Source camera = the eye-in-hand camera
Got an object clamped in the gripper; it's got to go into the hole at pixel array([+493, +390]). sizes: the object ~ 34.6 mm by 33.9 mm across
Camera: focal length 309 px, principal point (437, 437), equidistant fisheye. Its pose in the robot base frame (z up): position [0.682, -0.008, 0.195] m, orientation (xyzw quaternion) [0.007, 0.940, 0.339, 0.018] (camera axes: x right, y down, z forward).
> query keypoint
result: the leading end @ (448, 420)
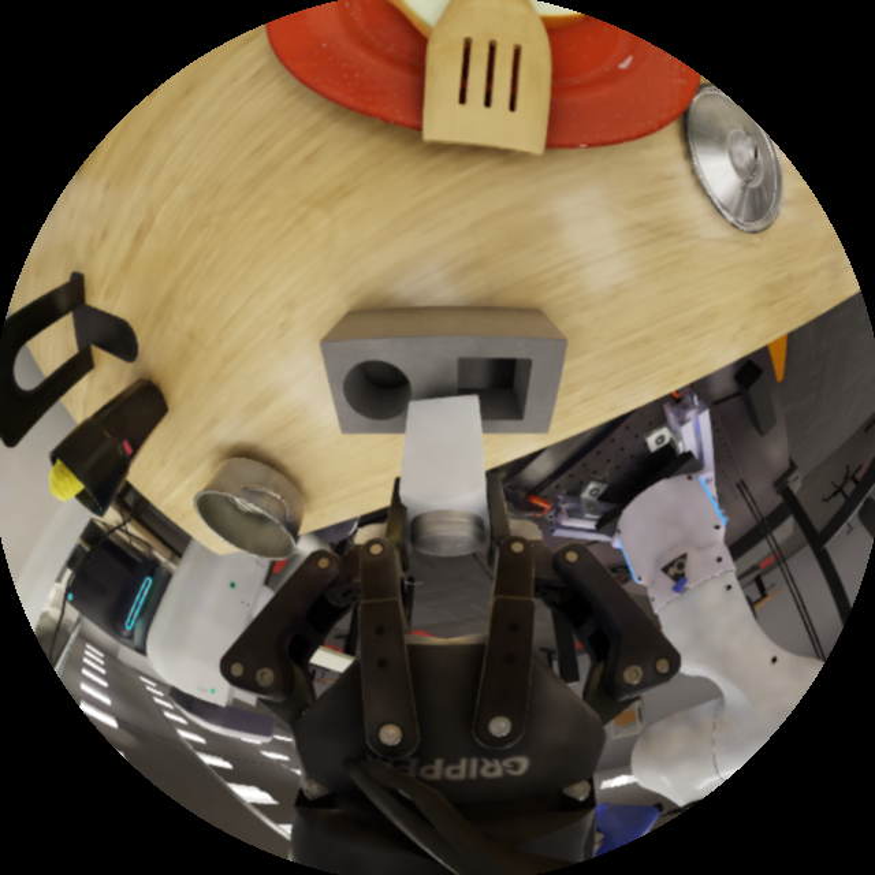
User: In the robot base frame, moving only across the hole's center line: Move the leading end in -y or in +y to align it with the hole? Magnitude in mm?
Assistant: 12.6 mm -y
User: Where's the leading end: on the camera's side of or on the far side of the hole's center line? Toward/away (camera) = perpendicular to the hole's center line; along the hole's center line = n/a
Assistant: Far side
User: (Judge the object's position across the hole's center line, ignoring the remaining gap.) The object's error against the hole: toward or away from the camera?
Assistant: Away
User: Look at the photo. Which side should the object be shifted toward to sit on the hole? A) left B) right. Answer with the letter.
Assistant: B
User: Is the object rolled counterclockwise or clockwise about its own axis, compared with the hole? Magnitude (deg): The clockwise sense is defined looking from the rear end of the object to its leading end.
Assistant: 8 degrees counterclockwise
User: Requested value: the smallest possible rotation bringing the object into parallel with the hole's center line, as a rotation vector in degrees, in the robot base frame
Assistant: [12, 0, 0]
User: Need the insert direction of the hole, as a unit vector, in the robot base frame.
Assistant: [0.00, 0.00, -1.00]
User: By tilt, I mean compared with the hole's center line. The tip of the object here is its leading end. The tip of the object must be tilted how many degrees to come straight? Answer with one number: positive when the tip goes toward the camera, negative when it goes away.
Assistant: -11°
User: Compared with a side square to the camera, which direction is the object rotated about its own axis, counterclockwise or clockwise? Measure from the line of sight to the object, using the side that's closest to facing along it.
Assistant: Counterclockwise
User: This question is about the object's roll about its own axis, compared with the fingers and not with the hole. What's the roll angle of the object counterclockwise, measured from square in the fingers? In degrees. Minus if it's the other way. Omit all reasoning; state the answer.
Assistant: 7
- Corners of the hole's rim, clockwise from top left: (457, 357), (532, 358), (523, 420), (456, 420)
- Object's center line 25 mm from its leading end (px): (447, 460)
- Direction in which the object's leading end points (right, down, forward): [0.02, -0.78, 0.63]
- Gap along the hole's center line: 9.4 mm
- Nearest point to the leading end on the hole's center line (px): (495, 400)
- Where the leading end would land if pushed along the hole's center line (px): (448, 410)
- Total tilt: 12 degrees
